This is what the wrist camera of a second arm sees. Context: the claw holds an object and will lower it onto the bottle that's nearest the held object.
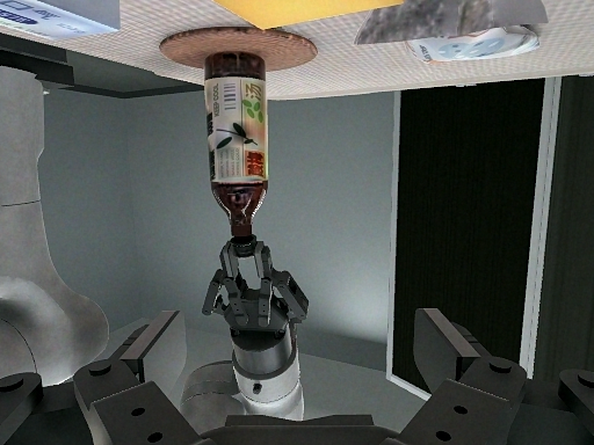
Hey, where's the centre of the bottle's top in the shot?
(241, 234)
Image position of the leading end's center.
(243, 239)
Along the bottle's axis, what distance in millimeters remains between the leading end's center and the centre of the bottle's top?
5 mm
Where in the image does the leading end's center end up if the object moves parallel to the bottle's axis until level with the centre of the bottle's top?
(243, 235)
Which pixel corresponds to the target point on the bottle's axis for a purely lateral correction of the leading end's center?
(241, 238)
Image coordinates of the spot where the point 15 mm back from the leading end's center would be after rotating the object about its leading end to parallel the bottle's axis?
(244, 252)
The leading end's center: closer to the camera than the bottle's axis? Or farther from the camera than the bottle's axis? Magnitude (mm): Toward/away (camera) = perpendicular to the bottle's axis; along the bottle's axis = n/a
Can't tell exactly from this view: probably between 26 mm closer and 2 mm farther. I'd look again from closer, or from another side.
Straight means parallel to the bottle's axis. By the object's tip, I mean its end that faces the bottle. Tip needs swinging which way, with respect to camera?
Away from the camera.
